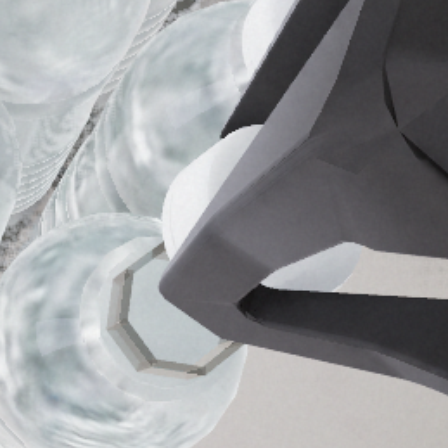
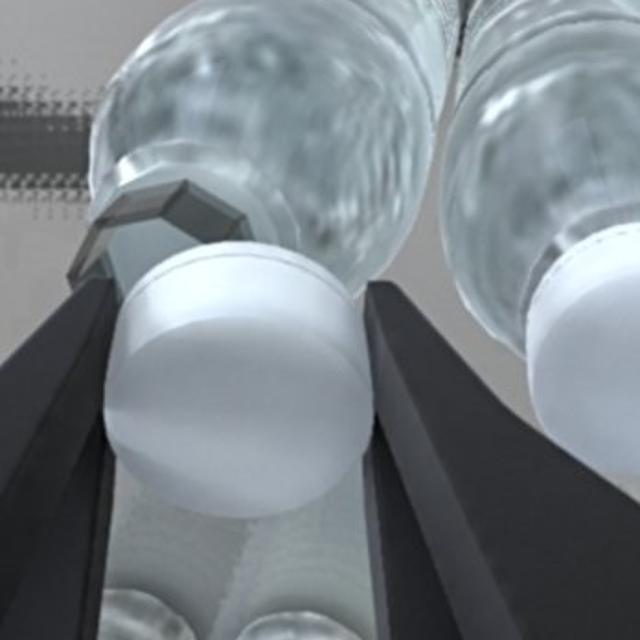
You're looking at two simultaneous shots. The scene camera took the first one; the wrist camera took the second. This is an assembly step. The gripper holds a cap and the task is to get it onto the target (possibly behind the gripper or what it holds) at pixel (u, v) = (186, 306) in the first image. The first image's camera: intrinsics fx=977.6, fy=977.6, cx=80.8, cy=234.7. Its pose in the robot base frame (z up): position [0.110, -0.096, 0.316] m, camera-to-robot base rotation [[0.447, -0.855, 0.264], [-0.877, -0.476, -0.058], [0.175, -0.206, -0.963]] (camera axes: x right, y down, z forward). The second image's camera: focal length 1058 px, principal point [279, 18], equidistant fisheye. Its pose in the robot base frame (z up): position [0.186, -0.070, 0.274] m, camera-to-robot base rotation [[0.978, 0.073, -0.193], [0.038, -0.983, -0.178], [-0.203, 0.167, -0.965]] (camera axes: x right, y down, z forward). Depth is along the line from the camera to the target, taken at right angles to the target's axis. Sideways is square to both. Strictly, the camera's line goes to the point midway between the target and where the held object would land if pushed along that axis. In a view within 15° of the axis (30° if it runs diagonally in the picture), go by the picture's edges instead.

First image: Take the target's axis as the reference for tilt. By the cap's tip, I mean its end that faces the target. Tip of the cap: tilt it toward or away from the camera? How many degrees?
Away, 15°
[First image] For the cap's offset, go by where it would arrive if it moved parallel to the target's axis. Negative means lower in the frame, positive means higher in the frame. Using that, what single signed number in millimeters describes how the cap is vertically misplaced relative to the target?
+5.4 mm
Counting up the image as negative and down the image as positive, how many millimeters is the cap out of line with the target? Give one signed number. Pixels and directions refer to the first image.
-5.4 mm
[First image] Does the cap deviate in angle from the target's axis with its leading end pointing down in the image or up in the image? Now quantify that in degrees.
Down, 1 degree
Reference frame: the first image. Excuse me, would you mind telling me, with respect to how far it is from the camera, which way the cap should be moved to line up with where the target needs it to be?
Nearer the camera
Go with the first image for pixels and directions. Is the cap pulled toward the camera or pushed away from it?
pushed
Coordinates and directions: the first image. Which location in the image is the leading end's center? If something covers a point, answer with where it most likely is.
[239, 238]
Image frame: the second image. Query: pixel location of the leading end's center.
[240, 347]
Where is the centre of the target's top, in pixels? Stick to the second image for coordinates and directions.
[154, 295]
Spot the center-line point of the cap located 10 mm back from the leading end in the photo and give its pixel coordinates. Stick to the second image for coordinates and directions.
[239, 401]
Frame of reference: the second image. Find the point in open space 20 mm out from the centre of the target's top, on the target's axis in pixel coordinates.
[95, 371]
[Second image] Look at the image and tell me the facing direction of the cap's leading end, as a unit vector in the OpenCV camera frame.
[-0.02, -0.31, 0.95]
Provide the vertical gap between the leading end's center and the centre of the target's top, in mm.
6.8 mm
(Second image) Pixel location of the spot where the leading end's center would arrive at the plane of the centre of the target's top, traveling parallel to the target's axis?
[253, 321]
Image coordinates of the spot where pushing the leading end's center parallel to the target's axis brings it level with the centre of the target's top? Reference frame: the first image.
[225, 246]
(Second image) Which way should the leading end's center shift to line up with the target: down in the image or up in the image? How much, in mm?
Up, 2.2 mm
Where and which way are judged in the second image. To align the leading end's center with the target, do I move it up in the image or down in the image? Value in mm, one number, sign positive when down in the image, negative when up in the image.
-2.2
